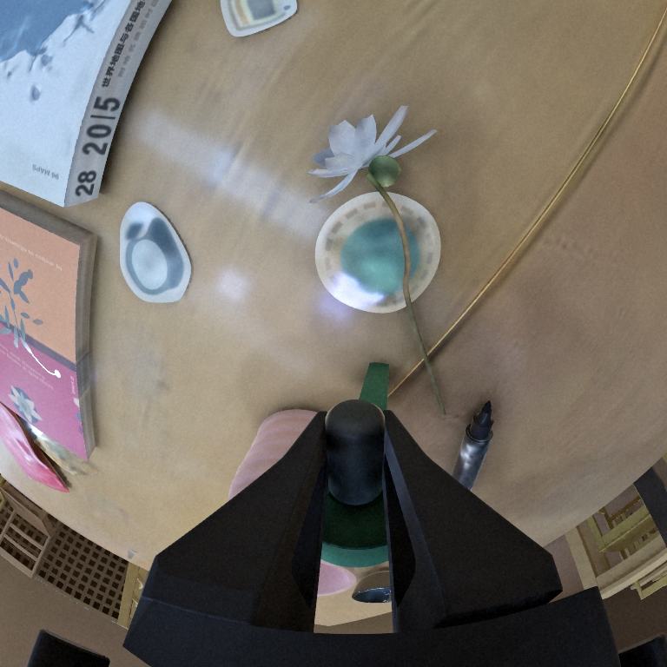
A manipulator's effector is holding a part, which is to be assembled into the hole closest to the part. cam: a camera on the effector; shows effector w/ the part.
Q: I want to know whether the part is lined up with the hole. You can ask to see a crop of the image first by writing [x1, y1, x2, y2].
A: [280, 390, 470, 580]
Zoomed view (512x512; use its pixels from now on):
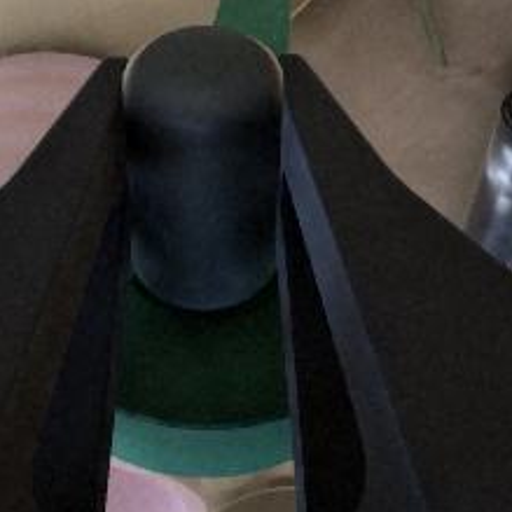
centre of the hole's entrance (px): (209, 248)
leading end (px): (205, 252)
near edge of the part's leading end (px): (203, 312)
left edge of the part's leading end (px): (131, 251)
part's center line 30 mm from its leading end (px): (203, 99)
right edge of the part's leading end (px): (278, 252)
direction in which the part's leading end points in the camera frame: [0.05, 0.88, 0.46]
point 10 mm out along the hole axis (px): (210, 207)
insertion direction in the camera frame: [0.03, 0.87, 0.48]
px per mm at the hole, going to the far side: 5.5
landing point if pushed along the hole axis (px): (204, 269)
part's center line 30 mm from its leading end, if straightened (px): (208, 103)
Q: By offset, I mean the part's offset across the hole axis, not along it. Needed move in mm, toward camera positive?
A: -4 mm
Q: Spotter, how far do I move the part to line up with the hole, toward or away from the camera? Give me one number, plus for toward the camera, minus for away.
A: -4 mm
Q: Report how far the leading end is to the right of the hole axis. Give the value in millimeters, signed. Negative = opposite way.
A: -1
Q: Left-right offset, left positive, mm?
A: 1 mm
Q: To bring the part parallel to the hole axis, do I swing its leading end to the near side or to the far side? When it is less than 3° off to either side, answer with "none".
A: none
